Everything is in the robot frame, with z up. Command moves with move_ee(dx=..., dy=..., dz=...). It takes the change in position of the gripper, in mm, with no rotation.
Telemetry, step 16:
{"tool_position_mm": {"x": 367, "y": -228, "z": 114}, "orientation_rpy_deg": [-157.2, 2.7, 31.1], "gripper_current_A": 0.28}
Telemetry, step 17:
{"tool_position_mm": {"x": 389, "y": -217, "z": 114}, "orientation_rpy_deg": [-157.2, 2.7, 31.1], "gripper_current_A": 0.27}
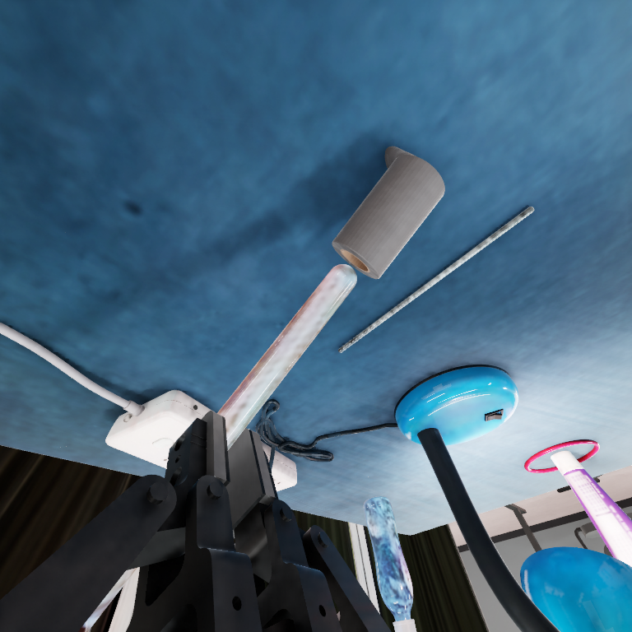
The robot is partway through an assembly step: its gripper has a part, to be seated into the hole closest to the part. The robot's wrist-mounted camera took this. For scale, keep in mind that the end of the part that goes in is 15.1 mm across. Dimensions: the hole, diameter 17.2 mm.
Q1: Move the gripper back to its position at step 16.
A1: move_ee(dx=-22, dy=-11, dz=0)
